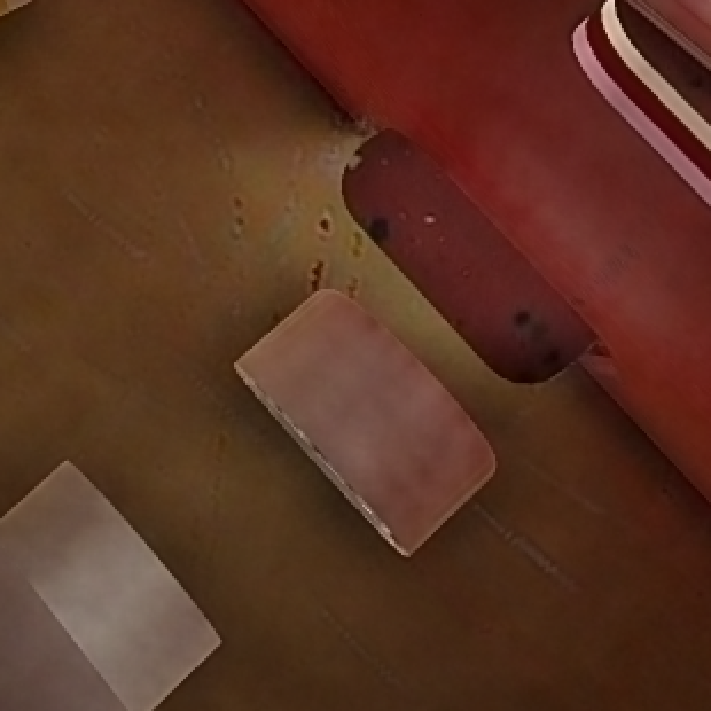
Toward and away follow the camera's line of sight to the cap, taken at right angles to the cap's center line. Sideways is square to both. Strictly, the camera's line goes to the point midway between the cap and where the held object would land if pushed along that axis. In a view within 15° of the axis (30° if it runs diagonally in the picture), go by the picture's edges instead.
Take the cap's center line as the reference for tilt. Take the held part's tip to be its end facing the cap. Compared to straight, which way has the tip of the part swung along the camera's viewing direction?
Away from the camera
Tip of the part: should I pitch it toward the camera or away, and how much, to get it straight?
Toward, 9°
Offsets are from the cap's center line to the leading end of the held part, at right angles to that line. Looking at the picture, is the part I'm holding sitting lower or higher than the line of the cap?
higher
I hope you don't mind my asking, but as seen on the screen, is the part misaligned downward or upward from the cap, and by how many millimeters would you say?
Upward, 5.8 mm
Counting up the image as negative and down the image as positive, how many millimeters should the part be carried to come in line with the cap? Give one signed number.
+5.8 mm
